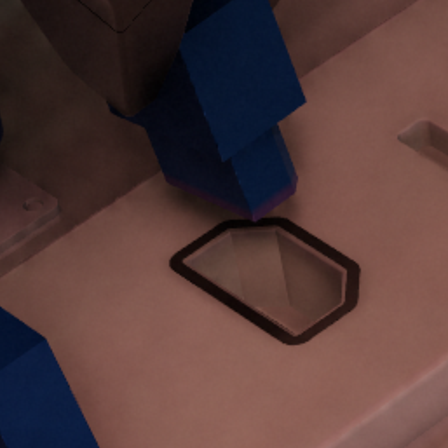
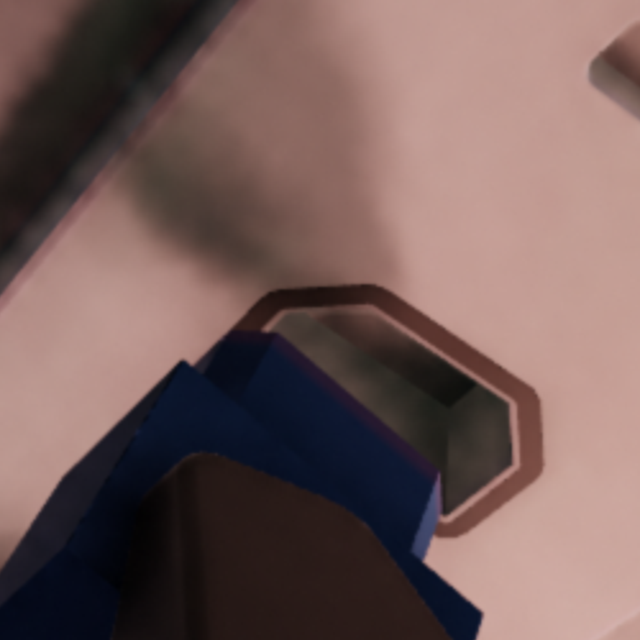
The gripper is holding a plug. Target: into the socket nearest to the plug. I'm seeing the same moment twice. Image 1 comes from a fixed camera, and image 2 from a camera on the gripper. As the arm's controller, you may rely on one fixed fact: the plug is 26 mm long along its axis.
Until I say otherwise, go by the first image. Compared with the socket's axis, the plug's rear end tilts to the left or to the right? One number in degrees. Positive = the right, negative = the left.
-9
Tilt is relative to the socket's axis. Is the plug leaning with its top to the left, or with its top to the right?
Top to the left
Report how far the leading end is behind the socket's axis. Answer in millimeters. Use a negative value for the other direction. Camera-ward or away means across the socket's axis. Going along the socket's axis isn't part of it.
5.6
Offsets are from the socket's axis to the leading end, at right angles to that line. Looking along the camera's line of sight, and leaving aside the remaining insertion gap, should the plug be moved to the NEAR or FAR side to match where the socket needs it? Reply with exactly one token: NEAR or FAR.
NEAR
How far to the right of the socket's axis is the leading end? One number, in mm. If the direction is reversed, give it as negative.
-2.2
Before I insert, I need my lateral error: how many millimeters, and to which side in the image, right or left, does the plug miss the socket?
2.2 mm, left
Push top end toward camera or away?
toward
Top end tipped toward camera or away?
away
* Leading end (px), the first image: (237, 182)
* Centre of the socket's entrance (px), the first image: (274, 272)
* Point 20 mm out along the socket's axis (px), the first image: (248, 134)
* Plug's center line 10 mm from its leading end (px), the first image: (208, 109)
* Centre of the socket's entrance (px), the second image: (386, 404)
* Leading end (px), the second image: (316, 437)
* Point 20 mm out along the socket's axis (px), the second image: (369, 631)
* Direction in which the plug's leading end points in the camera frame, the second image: [0.39, -0.55, 0.74]
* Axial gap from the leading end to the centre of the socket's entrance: 9.1 mm
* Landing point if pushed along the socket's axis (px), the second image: (328, 345)
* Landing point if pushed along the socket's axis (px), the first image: (249, 244)
